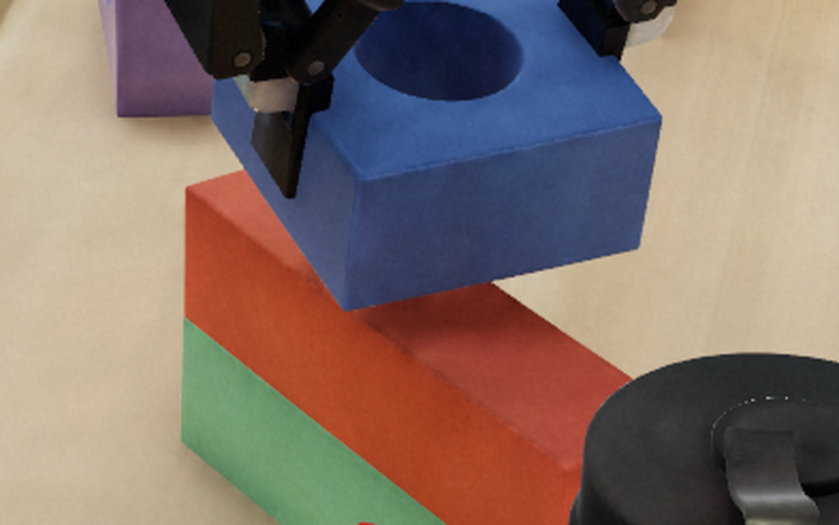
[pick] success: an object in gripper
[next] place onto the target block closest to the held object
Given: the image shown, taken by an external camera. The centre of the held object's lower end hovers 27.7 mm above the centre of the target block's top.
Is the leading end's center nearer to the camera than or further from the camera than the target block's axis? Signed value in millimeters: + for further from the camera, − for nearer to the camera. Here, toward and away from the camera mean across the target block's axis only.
4.5

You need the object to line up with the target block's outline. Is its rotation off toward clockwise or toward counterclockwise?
It's off toward clockwise.

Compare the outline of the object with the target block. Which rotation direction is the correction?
Counterclockwise

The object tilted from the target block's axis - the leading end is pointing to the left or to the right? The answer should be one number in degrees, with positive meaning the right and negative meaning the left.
-4

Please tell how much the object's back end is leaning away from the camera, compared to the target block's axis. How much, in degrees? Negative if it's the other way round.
-8

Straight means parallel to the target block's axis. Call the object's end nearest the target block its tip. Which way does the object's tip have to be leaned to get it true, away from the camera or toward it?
Toward

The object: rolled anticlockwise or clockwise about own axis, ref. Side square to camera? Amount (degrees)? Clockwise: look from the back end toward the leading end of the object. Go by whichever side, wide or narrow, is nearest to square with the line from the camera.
30° anticlockwise

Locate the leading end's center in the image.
x=422, y=184

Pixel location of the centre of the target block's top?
x=429, y=298

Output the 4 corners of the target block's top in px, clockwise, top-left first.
x=180, y=185, x=308, y=144, x=698, y=421, x=565, y=471

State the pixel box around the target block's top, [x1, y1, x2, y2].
[180, 144, 698, 471]

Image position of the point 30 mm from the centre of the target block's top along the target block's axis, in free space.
x=435, y=186

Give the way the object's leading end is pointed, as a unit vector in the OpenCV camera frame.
[-0.10, 0.75, 0.65]
